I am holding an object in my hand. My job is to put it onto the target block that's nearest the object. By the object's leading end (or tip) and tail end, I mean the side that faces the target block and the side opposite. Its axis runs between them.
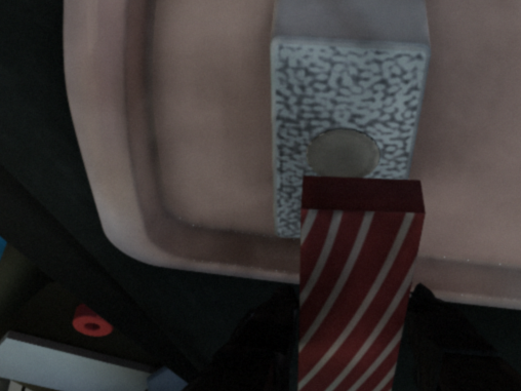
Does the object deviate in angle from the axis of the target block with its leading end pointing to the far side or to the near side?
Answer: Far side

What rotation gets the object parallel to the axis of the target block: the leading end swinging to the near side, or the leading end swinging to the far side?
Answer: Near side

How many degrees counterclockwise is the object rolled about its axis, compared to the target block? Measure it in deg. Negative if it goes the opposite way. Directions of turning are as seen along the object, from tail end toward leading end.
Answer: 0

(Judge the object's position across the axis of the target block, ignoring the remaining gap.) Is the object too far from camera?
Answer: Yes

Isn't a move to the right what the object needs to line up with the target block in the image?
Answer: No

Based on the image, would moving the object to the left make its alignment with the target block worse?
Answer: No
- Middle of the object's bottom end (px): (350, 293)
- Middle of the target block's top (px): (341, 159)
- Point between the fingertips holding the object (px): (351, 295)
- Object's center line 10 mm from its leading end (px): (350, 325)
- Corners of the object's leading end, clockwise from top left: (303, 171), (420, 176), (384, 379), (299, 377)
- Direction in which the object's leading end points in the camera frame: [-0.02, -0.70, 0.71]
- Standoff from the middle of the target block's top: 31.7 mm
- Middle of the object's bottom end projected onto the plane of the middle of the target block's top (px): (350, 196)
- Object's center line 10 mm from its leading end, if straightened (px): (350, 328)
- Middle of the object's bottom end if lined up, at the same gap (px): (341, 258)
